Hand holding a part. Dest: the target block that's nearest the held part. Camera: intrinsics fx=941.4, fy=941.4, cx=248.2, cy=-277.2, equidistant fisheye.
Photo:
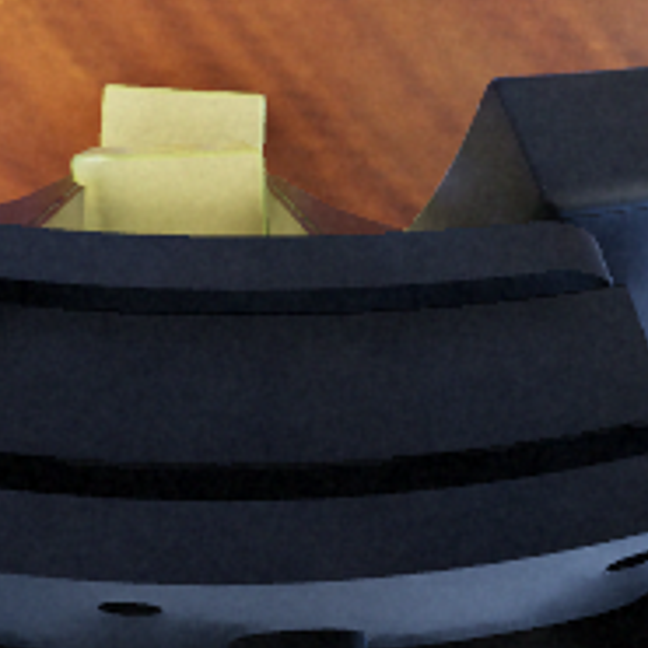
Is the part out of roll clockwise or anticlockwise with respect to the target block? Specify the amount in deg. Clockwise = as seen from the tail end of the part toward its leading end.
6.7° anticlockwise
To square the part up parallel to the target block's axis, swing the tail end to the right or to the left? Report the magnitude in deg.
1.3° left
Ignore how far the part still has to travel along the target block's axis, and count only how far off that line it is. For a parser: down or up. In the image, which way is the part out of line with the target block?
down
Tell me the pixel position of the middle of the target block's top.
(180, 167)
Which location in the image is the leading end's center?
(175, 226)
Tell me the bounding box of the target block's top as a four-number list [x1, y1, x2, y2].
[94, 83, 265, 247]
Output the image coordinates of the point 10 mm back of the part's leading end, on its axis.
(175, 233)
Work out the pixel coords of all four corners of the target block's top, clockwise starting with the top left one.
(102, 83), (265, 93), (259, 247), (94, 237)
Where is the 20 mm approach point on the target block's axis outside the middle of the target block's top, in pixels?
(177, 174)
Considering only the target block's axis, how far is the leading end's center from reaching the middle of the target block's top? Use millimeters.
Can't tell exactly when looking along the axis: roughly 0 to 12 mm. A look from the side would help.
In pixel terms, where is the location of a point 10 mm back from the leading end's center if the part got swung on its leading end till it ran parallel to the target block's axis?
(174, 233)
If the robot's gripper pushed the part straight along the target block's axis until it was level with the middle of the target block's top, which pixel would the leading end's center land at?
(175, 225)
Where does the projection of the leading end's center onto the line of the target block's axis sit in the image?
(180, 167)
